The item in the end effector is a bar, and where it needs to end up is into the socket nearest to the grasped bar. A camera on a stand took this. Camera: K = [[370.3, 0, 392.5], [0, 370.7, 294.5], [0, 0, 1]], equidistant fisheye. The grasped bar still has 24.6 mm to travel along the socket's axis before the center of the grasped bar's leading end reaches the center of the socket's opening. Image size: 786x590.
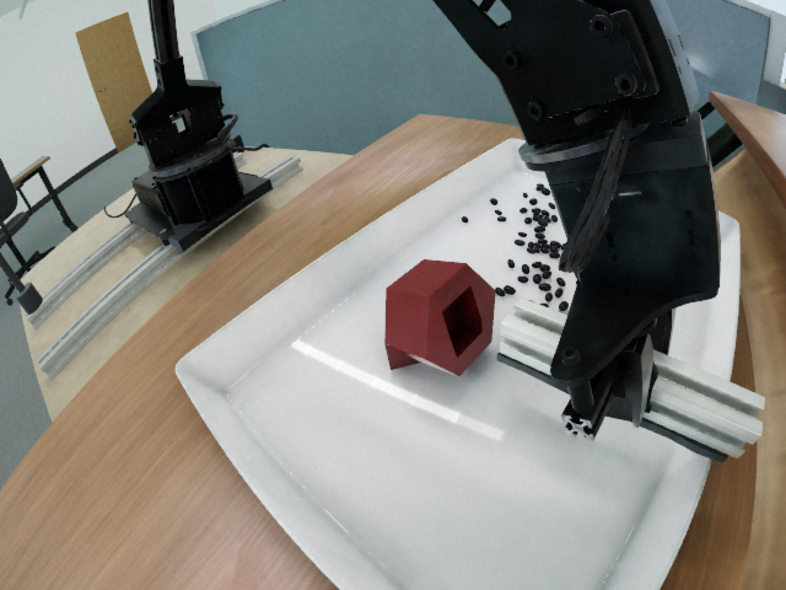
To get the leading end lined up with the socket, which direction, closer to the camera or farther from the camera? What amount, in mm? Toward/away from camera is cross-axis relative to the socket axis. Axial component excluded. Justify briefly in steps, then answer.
Leading end at (508, 329), socket at (464, 322)
Gap along the axis ≈ 24.6 mm
Pushed straight in, it lands at (468, 319)
Its miss has a component of 4.0 px farther from the camera
Scale that way ≈ 1.24 px/mm
Offset = 4.0 / 1.24 = 3.2 mm
Answer: Closer, 3.2 mm

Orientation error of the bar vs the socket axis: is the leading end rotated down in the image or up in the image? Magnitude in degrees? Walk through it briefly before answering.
Leading end at (508, 329)
50 mm back along its center line: (606, 370)
If it were straight, that would be at (608, 352)
The difference has a component of 18.7 px down in the image
At about 2.46 px/mm, that's 18.7 / 2.46 = 7.6 mm
Its rear end leans asin(7.6 / 50) = 9° that way, so its leading end points up in the image
Answer: Up, 9°

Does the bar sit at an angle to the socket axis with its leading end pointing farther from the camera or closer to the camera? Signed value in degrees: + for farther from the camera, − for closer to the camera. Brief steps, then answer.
If it were straight, the bar would be seen about 57° from end-on
It's seen about 72° from end-on
Its rear end leans 72 - 57 = 15° farther from the camera, so its leading end points closer to the camera
Answer: -15

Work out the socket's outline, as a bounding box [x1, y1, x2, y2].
[440, 285, 484, 358]

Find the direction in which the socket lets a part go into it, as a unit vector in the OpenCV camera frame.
[-0.61, -0.13, 0.78]

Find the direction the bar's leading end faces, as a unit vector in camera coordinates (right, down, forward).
[-0.74, -0.32, 0.59]
